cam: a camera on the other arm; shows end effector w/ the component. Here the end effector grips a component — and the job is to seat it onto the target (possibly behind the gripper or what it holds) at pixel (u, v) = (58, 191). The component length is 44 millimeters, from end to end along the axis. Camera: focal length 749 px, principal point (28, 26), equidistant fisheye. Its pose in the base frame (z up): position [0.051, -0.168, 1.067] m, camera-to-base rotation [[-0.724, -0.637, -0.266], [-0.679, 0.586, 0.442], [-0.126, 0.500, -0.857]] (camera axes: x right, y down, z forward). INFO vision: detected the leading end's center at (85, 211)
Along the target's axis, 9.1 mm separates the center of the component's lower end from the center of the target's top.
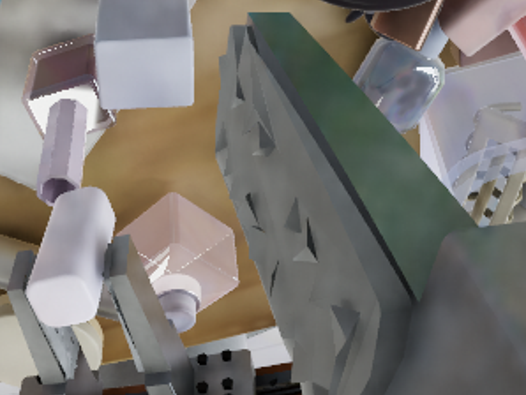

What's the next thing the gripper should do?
Swing the component's tail end 5 degrees to the right and 11 degrees away from the viewer, pivoting on its leading end. Shift the component 9 mm to the left and 2 mm away from the viewer. Then slide it straight on.
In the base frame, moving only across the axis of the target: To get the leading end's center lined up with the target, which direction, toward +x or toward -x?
+x
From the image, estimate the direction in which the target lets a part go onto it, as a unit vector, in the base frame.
[0.00, 0.00, -1.00]
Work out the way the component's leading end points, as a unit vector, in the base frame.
[-0.20, 0.09, -0.98]
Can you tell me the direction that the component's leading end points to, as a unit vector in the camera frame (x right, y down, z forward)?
[0.20, -0.31, 0.93]
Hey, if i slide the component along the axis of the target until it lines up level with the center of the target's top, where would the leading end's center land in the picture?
(87, 190)
